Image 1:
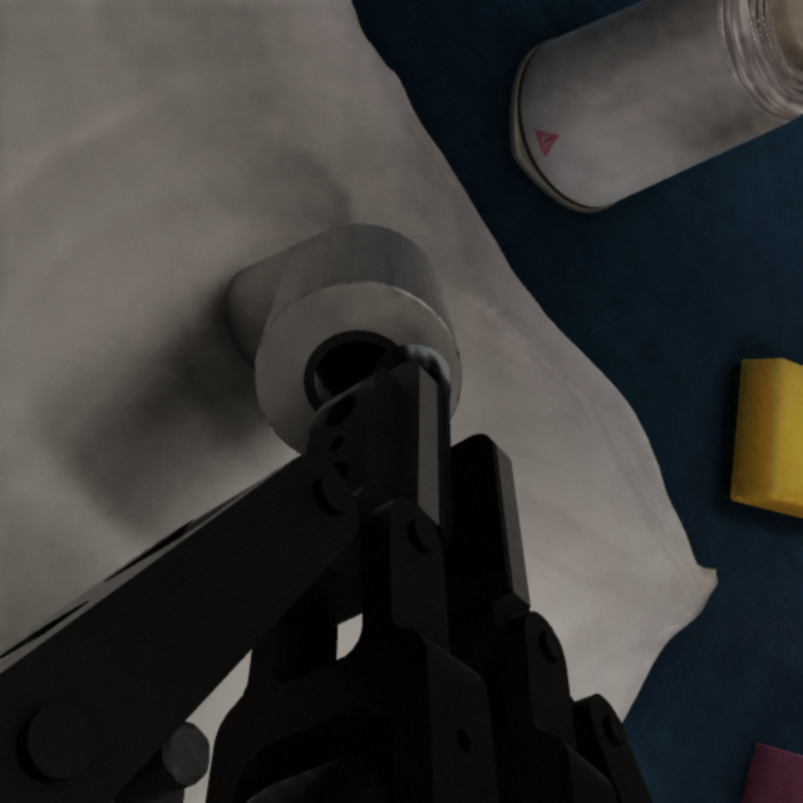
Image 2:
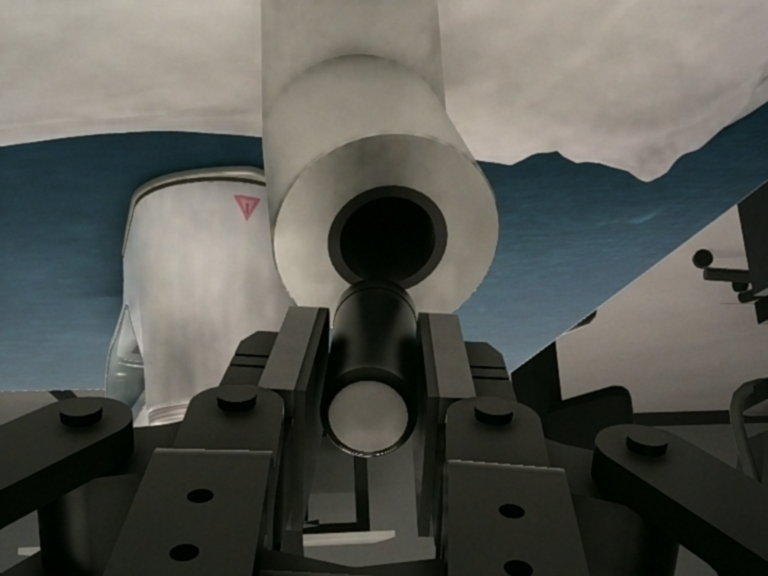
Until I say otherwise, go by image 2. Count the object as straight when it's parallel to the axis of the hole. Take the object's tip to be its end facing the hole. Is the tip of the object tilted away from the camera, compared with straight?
Yes
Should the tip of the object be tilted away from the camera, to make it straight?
No
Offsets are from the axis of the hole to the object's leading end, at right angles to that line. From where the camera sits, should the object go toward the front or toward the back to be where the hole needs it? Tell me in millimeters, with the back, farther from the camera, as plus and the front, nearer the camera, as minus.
-10.6 mm
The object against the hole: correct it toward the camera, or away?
toward the camera
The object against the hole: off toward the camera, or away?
away
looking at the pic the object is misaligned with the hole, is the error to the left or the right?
to the left
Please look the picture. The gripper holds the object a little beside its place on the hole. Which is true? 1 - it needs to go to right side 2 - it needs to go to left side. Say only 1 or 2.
1
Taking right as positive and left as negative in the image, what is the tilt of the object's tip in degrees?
6°
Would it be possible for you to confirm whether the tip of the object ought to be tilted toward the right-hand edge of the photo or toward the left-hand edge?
It ought to be tilted toward the left-hand edge.
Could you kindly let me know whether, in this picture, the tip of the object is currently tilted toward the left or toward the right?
The tip is tilted toward the right.
